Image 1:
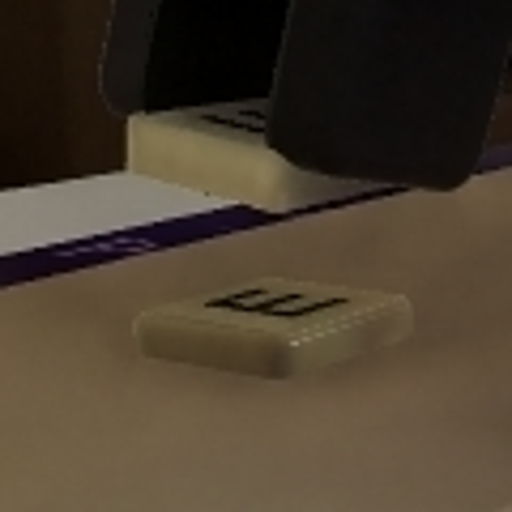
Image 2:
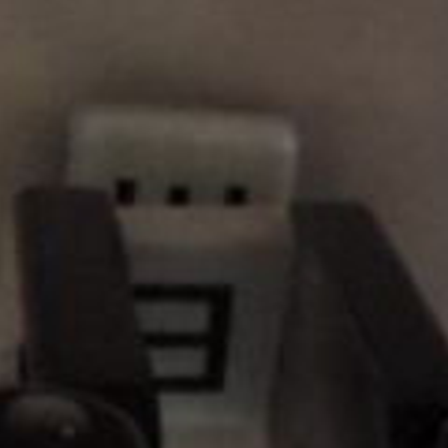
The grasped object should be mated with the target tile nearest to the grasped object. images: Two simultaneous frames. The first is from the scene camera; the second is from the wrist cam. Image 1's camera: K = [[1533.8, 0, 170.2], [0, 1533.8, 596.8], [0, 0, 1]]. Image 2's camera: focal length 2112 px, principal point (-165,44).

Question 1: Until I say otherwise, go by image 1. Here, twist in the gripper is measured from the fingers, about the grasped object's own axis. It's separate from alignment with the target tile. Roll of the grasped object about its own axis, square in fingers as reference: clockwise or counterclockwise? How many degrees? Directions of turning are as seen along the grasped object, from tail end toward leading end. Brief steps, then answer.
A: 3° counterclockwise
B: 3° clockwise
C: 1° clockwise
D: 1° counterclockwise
Across its leading end, its midline runs from (193,155) to (351,197)
Square in the fingers, that would run from (196,155) to (348,198)
So it's rolled about 3° counterclockwise
Answer: A
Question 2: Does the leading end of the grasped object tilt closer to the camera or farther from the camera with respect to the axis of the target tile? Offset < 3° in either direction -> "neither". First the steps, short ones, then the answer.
If it were straight, the grasped object would be seen about 82° from end-on
It's seen about 77° from end-on
Its tail end leans 82 - 77 = 5° closer to the camera, so its leading end points farther from the camera
Answer: Farther
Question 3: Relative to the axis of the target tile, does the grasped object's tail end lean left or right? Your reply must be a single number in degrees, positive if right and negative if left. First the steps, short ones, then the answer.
Leading end at (269,175)
10 mm back along its center line: (276,59)
If it were straight, that would be at (264,58)
The difference has a component of 11.3 px right
At about 11.51 px/mm, that's 11.3 / 11.51 = 1.0 mm
Its tail end leans asin(1.0 / 10) = 6° that way, so its leading end points left
Answer: 6
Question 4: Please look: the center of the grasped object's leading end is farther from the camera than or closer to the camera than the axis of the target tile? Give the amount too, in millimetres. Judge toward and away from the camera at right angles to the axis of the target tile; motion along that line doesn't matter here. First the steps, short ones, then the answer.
Image 1: leading end at (269,175), target tile at (271,303)
Image 2: leading end at (172,299), target tile at (176,223)
Let g be the gap along the axis, d the offset away from image 1's camera, and s the offset to the right in image 1
s ≈ 0.2 mm
In image 1 it looks 11.3 mm out along the axis: 0.98 g + 0.21 d = 11.3
In image 2 it looks 6.2 mm out along the axis: 0.58 g - 0.62 d - 0.53 s = 6.2
Solving: g = 11.4 mm, d = 0.5 mm
Answer: Farther, 0.5 mm
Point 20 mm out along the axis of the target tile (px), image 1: (263,76)
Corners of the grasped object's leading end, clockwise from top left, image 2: (60,203), (300,204), (277,389), (51,388)
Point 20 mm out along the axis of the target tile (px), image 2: (170,368)
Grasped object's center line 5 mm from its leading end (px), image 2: (179,337)
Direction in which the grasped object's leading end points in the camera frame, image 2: [0.02, -0.52, 0.86]
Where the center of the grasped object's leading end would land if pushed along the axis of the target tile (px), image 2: (175,219)
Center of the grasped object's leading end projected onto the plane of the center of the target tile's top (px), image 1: (273,302)
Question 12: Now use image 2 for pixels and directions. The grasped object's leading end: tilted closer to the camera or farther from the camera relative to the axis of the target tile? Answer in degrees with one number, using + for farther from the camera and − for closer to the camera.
-1
